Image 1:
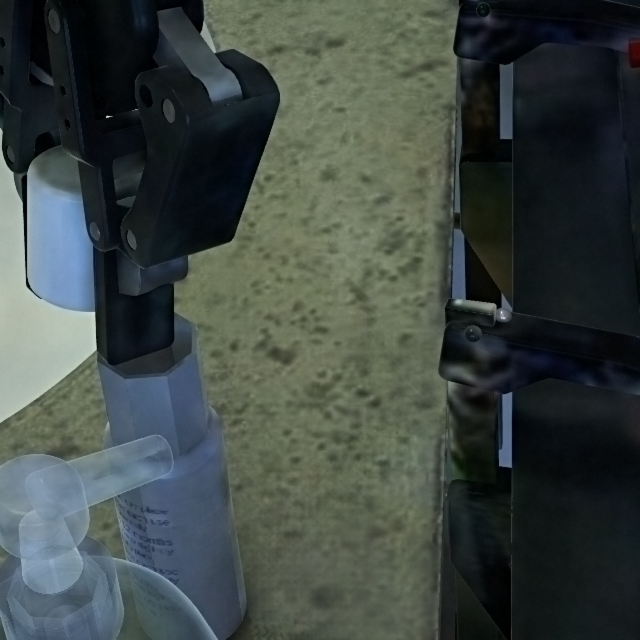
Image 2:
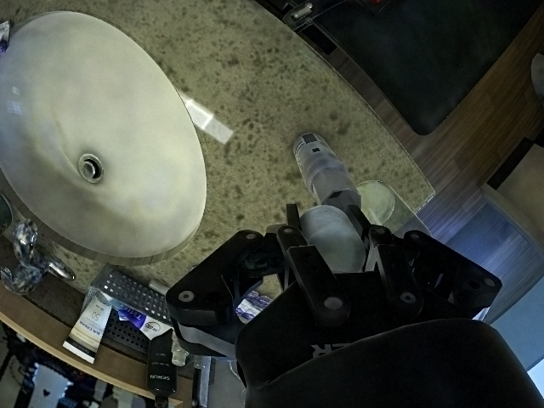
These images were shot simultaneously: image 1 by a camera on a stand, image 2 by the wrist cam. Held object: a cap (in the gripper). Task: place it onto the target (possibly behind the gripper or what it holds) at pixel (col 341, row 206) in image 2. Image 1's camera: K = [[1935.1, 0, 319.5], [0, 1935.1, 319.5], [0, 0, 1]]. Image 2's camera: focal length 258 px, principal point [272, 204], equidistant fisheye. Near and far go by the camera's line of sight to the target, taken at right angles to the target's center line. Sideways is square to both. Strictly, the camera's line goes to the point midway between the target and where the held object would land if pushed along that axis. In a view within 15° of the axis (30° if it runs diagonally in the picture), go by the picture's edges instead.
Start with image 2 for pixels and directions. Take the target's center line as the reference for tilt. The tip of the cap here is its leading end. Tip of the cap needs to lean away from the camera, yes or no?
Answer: No
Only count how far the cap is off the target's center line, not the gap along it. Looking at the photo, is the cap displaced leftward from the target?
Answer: Yes
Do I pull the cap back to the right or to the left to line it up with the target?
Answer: right
